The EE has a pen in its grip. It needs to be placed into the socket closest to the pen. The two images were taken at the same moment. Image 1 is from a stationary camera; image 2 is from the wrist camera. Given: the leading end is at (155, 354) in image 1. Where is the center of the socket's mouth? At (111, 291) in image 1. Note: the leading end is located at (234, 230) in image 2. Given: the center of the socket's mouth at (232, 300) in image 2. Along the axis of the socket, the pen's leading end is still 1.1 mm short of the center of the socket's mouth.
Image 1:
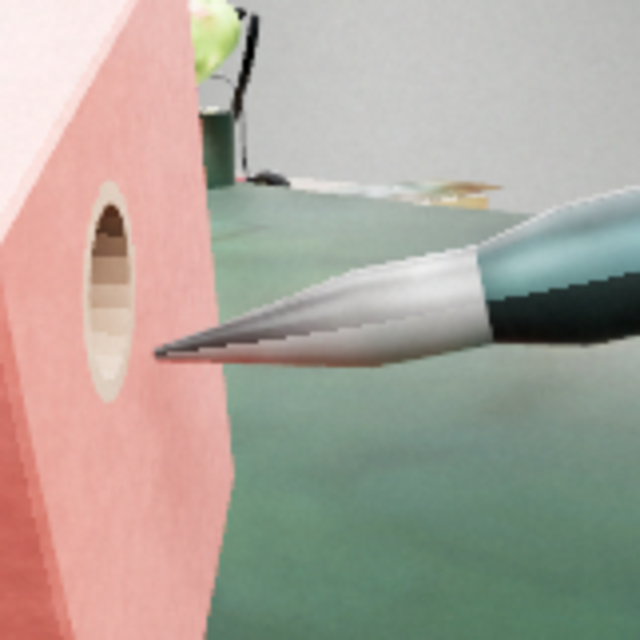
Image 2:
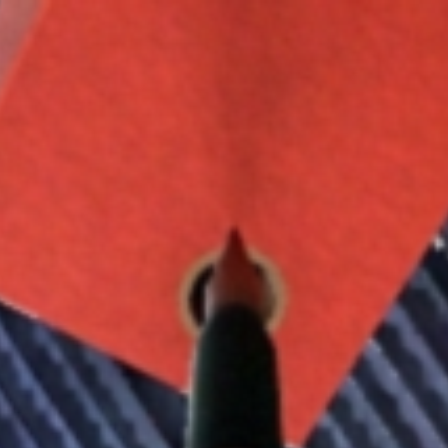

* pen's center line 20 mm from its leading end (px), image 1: (448, 303)
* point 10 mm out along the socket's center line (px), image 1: (272, 293)
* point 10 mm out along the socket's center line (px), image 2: (242, 331)
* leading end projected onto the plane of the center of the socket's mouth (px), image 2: (233, 227)
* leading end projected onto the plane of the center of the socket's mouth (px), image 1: (138, 353)
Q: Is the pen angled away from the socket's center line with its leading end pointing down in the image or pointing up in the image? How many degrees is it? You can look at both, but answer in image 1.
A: 9.9° down
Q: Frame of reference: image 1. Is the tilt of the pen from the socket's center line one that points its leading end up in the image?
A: no
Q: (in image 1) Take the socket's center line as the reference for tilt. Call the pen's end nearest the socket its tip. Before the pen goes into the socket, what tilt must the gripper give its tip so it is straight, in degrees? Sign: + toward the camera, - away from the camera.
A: +5.3°
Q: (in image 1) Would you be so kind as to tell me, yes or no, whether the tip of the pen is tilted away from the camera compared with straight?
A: Yes
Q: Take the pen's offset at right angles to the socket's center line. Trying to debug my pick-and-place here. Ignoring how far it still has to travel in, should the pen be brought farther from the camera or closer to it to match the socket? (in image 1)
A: Closer
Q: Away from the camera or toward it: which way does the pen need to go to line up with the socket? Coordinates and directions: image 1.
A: toward
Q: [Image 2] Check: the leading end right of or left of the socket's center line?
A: right
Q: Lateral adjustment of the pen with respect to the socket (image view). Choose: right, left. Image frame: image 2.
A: Left
